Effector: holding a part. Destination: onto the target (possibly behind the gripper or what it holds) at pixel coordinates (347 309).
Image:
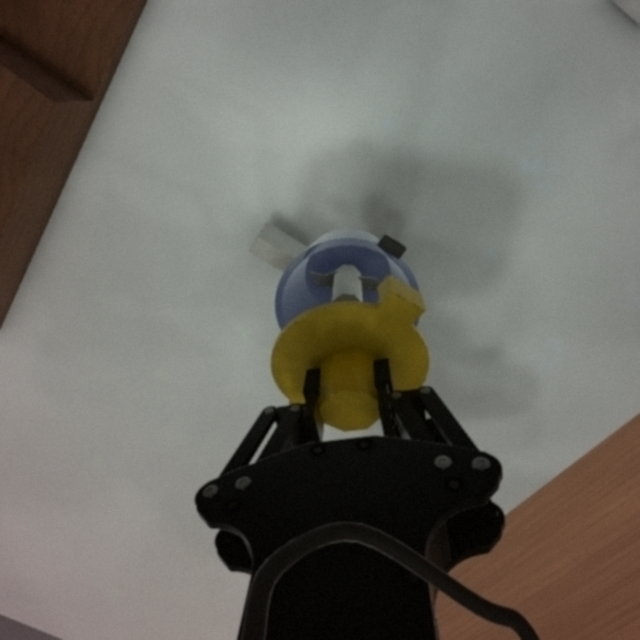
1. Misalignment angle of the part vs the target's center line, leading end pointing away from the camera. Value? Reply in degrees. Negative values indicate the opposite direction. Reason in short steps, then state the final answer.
If it were straight, the part would be seen about 30° from end-on
It's seen about 42° from end-on
Its tail end leans 42 - 30 = 12° further from the camera, so its leading end points nearer to the camera
=> -12
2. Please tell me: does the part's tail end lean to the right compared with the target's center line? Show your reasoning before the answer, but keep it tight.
Leading end at [348, 350]
30 mm back along its center line: [350, 400]
If it were straight, that would be at [348, 388]
The difference has a component of 2.0 px to the right
At about 2.49 px/mm, that's 2.0 / 2.49 = 0.8 mm
Its tail end leans asin(0.8 / 30) = 2° that way, so its leading end points to the left
=> Yes
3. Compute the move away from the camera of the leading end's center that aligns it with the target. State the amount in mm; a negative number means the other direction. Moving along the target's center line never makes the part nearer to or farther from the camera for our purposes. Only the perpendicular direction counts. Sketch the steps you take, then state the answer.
Leading end at [348, 350], target at [347, 309]
Gap along the axis ≈ 10.6 mm
Pushed straight on, it lands at [348, 339]
Its miss has a component of 29.5 px further from the camera
Scale that way ≈ 1.89 px/mm
Offset = 29.5 / 1.89 = 15.6 mm
=> -15.6
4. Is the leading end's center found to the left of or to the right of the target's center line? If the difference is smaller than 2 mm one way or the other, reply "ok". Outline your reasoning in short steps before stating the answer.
Leading end at [348, 350], target at [347, 309]
Gap along the axis ≈ 10.6 mm
Pushed straight on, it lands at [348, 339]
Its miss has a component of 1.5 px to the right
Scale that way ≈ 2.13 px/mm
Offset = 1.5 / 2.13 = 0.7 mm
=> ok
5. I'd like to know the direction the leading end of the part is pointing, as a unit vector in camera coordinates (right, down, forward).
[0.03, -0.62, 0.78]
